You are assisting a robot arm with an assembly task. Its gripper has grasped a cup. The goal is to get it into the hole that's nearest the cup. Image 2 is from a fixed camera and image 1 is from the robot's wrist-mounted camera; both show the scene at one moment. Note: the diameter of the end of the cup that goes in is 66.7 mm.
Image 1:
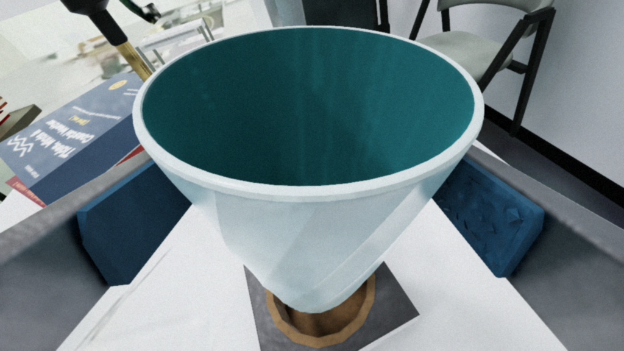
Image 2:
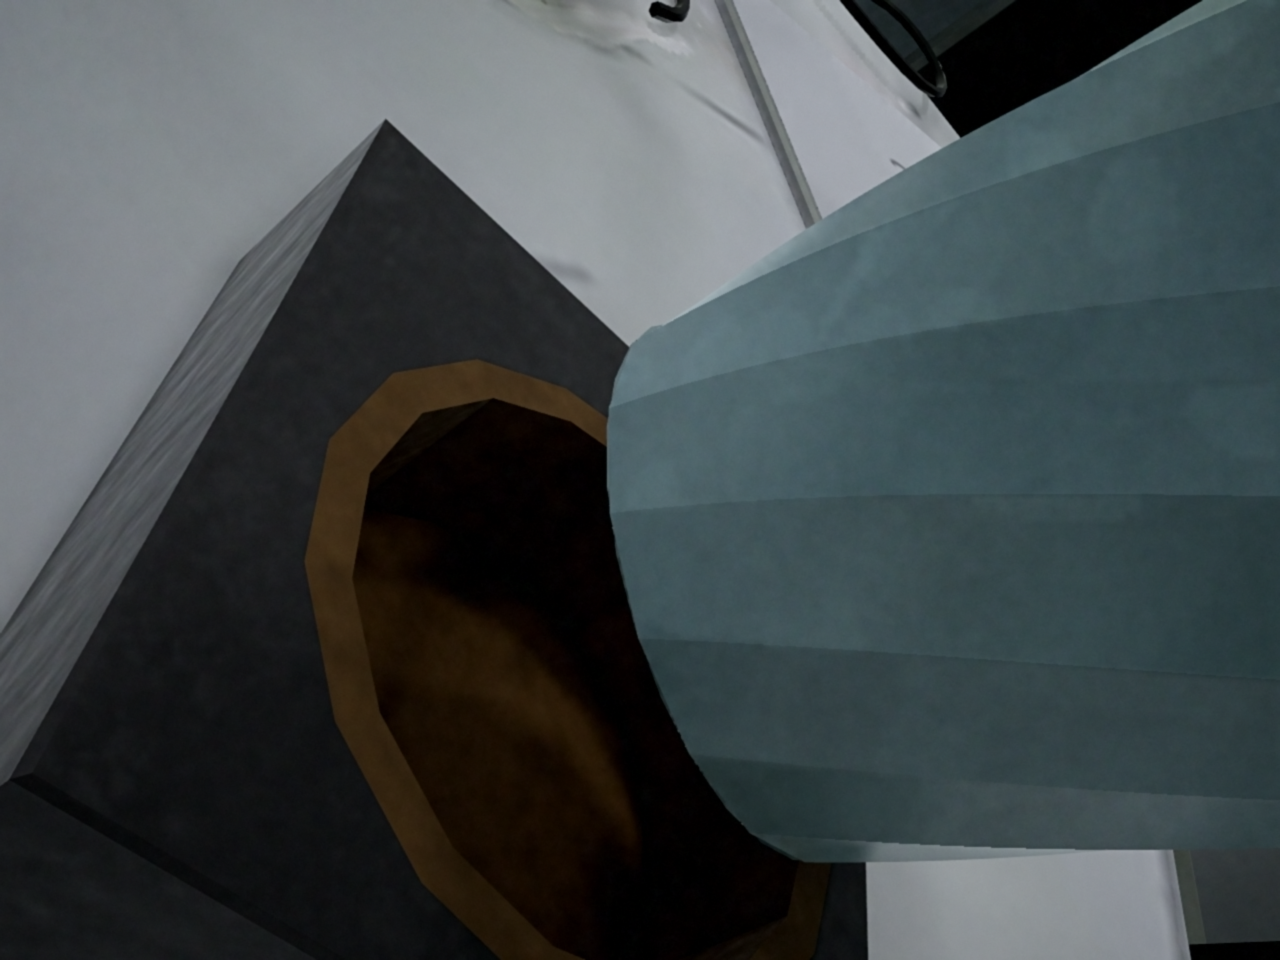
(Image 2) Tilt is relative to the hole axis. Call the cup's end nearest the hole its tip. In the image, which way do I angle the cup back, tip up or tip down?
Tip down
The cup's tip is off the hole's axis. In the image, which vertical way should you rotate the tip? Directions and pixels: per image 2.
Down
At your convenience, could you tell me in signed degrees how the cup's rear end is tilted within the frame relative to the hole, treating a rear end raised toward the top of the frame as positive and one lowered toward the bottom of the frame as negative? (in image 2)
-12°
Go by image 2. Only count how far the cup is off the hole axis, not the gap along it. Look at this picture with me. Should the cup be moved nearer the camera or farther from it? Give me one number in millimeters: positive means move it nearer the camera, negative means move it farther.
+4 mm
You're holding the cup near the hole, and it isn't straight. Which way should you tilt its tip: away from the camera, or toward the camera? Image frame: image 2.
away
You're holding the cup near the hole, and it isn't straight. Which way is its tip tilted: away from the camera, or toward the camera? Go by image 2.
toward
